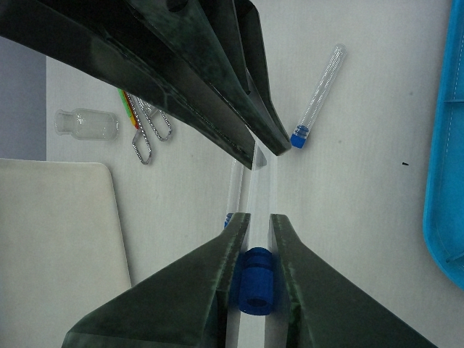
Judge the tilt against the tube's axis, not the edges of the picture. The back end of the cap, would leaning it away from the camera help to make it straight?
No
